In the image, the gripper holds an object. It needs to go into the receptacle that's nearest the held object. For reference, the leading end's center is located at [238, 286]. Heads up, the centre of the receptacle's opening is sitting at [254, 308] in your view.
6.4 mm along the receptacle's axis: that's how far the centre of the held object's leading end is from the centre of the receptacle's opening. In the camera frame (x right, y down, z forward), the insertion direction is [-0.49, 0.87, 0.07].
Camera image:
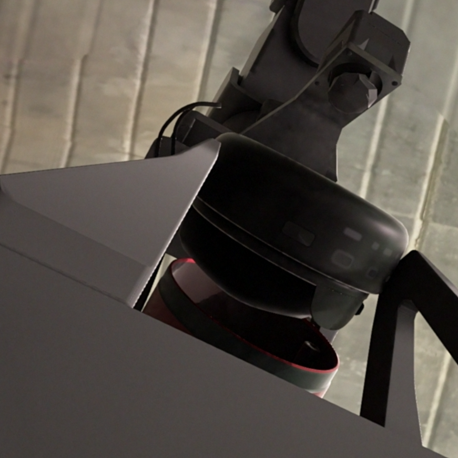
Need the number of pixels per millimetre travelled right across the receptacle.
3.0
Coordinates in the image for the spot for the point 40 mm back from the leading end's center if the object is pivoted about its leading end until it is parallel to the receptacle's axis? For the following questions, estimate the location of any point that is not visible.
[301, 176]
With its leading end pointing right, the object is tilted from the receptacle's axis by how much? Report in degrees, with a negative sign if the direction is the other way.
0
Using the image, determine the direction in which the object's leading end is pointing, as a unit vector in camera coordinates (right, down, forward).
[-0.48, 0.87, 0.08]
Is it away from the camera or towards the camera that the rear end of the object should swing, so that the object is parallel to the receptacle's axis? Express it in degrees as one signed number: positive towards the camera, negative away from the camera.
0
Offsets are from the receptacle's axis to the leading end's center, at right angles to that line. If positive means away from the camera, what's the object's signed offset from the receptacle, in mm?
-11 mm
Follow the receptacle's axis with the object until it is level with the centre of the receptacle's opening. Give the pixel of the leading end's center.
[228, 303]
